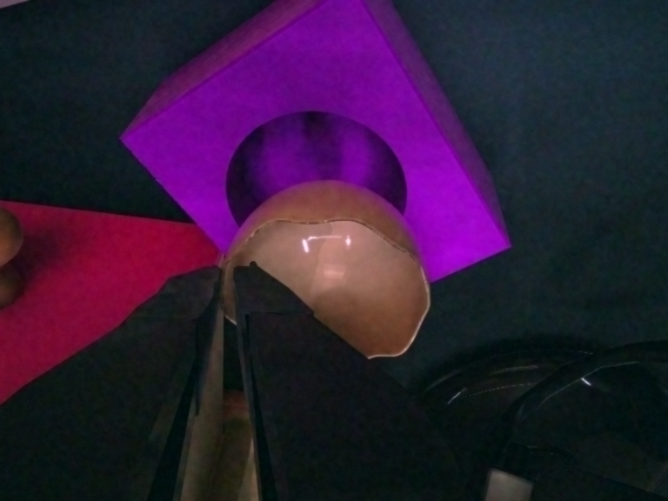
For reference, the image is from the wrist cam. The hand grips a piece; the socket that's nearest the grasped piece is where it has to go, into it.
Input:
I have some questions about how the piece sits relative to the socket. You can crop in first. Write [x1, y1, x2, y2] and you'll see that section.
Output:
[170, 0, 540, 370]
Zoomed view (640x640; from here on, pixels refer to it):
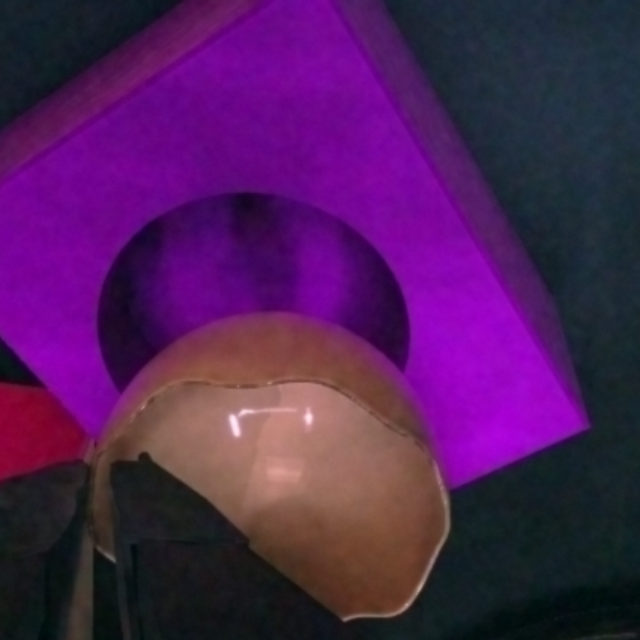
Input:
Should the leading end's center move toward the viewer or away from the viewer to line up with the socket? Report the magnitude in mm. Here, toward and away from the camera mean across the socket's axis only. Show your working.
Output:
Leading end at (283, 378), socket at (252, 340)
Gap along the axis ≈ 2.2 mm
Pushed straight in, it lands at (284, 370)
Its miss has a component of 25.5 px away from the viewer
Scale that way ≈ 5.92 px/mm
Offset = 25.5 / 5.92 = 4.3 mm
Answer: Toward, 4.3 mm
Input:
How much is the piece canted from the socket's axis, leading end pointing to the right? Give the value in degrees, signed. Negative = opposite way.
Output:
0
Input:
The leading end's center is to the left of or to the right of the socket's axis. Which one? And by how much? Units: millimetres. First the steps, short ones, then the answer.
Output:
Leading end at (283, 378), socket at (252, 340)
Gap along the axis ≈ 2.2 mm
Pushed straight in, it lands at (284, 370)
Its miss has a component of 35.3 px to the right
Scale that way ≈ 6.94 px/mm
Offset = 35.3 / 6.94 = 5.1 mm
Answer: Right, 5.1 mm
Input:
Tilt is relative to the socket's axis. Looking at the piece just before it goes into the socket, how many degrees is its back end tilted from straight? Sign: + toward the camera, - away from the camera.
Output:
-5°
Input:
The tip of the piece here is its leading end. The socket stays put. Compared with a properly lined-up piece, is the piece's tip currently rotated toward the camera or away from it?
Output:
The tip is rotated 5° toward the camera.
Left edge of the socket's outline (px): (96, 318)
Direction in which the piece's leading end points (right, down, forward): [0.07, -0.64, 0.76]
